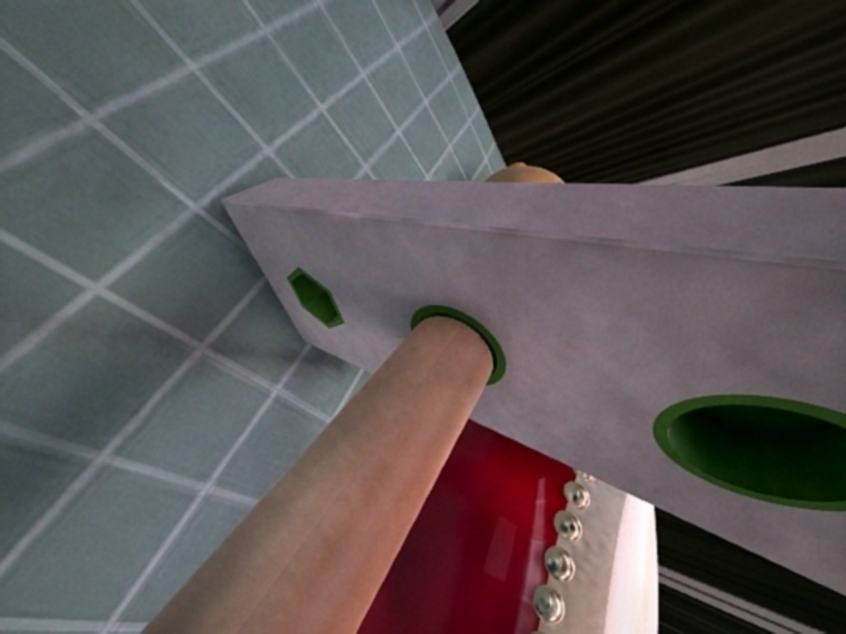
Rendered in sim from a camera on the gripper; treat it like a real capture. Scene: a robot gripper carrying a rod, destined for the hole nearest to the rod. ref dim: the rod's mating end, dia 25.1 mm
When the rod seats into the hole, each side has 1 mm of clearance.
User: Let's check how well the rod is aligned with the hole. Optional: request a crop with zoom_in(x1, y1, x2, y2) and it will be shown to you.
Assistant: zoom_in(270, 244, 660, 634)
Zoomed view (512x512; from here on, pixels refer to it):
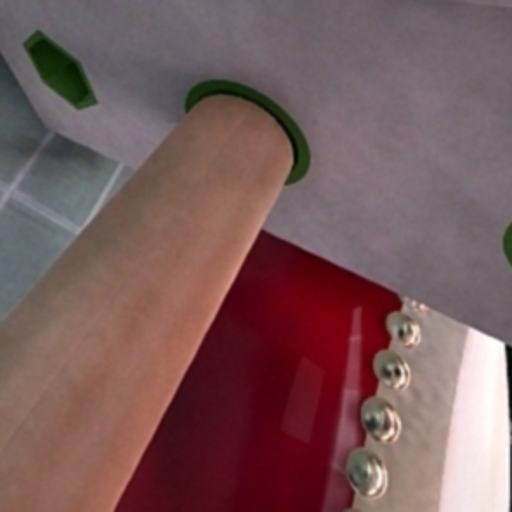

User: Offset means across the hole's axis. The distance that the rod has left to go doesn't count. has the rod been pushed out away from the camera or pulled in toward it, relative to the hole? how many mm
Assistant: pulled in toward the camera, 3.8 mm
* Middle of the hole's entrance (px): (242, 136)
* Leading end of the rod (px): (244, 133)
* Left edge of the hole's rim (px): (195, 102)
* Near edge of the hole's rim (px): (264, 105)
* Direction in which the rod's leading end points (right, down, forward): [0.53, -0.60, 0.60]
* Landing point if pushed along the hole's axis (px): (248, 128)
